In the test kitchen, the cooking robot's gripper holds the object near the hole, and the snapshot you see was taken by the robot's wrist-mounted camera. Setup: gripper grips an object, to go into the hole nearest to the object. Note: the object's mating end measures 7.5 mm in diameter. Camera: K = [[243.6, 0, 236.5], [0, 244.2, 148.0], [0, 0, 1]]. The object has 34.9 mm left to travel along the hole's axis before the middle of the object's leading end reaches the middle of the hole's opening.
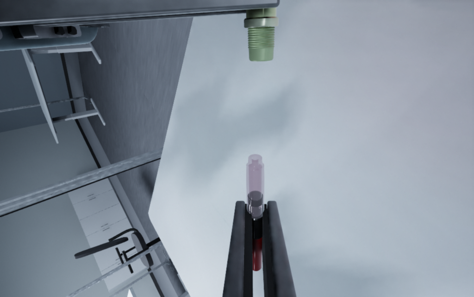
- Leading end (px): [255, 158]
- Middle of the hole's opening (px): [261, 60]
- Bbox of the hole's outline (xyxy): [250, 58, 271, 61]
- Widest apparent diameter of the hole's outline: 21 px
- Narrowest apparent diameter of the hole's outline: 2 px
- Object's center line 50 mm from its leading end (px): [255, 241]
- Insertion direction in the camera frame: [-0.04, -0.90, -0.43]
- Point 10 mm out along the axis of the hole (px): [261, 89]
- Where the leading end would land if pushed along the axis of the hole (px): [253, 62]
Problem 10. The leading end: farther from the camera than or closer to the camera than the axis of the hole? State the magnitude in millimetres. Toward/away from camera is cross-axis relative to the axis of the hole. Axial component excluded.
Unclear from this view: somewhere between 12.0 mm closer and 1.0 mm farther. I'd look again from closer, or from another side.
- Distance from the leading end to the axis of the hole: 7.2 mm
